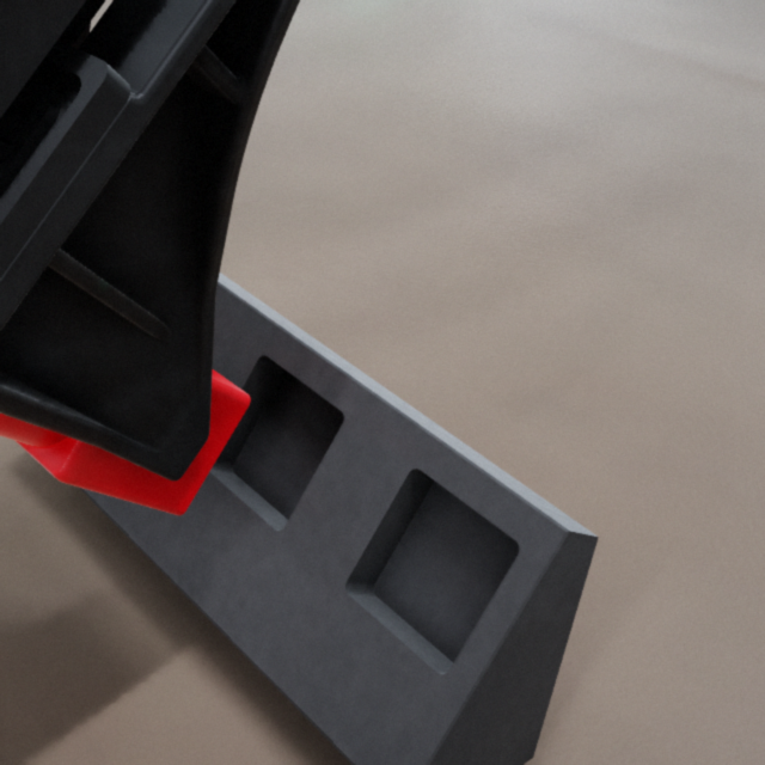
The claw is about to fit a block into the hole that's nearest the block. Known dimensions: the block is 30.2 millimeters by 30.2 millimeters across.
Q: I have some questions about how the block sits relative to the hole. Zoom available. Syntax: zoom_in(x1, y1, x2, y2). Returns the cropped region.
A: zoom_in(40, 260, 420, 640)
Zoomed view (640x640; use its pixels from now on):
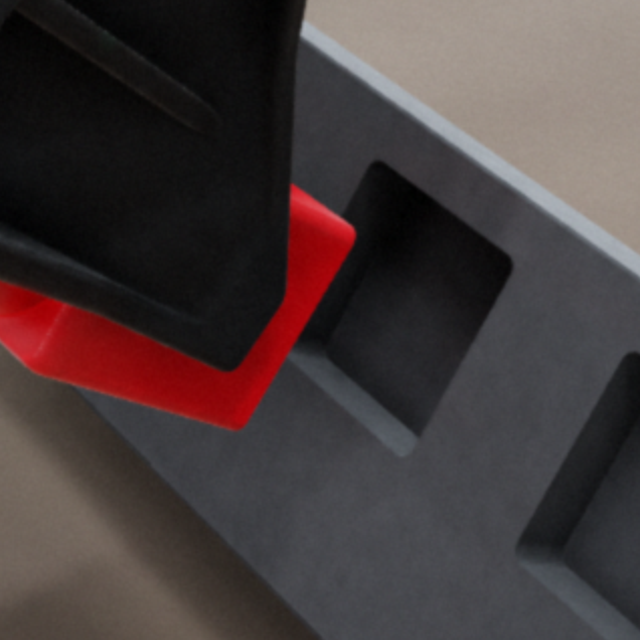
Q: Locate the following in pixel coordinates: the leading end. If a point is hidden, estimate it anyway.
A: [231, 280]
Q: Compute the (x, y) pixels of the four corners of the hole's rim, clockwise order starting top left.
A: [374, 155], [517, 261], [405, 462], [271, 344]
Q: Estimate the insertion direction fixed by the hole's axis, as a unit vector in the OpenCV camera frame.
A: [0.56, 0.19, 0.80]
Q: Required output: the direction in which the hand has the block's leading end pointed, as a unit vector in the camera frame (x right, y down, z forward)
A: [0.51, 0.28, 0.81]
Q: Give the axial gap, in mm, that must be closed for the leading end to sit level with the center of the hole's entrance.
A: 31.3 mm
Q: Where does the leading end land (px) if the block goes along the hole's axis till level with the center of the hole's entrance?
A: [384, 316]
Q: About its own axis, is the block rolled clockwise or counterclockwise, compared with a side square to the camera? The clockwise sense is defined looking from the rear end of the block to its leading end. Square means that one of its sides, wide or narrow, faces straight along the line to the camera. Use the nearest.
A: Clockwise
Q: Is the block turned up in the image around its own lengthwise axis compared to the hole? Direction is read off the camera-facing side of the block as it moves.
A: Yes
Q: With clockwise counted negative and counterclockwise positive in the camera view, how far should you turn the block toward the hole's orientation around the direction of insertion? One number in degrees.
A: -2°
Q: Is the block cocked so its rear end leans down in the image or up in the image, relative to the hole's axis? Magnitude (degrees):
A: Up, 6°
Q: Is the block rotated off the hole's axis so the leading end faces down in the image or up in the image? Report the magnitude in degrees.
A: Down, 6°
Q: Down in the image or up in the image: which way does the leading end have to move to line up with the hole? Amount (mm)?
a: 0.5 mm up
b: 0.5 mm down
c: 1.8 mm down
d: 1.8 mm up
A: d
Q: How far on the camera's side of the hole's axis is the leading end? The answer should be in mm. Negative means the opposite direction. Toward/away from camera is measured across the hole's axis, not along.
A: -0.4
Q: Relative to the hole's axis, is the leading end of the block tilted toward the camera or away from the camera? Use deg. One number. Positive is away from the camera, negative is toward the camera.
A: 2
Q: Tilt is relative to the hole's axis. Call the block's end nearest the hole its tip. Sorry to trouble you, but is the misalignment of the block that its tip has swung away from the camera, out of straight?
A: Yes
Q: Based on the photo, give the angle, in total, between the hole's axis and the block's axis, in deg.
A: 6°
